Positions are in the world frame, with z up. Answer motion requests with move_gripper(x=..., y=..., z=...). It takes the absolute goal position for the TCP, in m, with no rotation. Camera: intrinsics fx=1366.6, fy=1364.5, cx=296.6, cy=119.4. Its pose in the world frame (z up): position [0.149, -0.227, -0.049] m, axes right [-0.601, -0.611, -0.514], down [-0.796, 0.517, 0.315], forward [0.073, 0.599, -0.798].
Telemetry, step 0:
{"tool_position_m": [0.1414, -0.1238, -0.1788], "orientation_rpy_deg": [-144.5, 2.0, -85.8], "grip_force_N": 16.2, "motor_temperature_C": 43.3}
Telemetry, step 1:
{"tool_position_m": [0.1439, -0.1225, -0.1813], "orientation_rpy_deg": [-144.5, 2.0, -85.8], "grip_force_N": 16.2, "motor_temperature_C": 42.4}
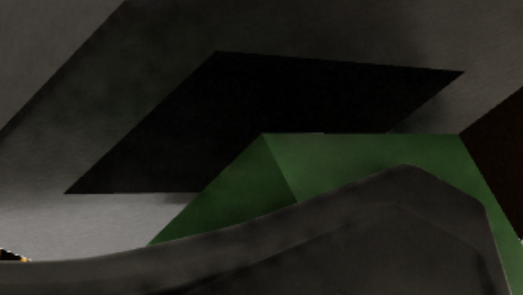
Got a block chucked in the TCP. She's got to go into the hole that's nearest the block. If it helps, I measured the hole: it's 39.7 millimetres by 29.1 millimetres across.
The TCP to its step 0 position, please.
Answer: move_gripper(x=0.1414, y=-0.1238, z=-0.1788)
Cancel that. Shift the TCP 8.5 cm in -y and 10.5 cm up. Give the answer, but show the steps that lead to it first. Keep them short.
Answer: Now at [0.1439, -0.1225, -0.1813]
Move by [0.0000, -0.0850, 0.1050]
x: 0.1439 + 0.0000 = 0.1439
y: -0.1225 - 0.0850 = -0.2075
z: -0.1813 + 0.1050 = -0.0763
=> move_gripper(x=0.1439, y=-0.2075, z=-0.0763)
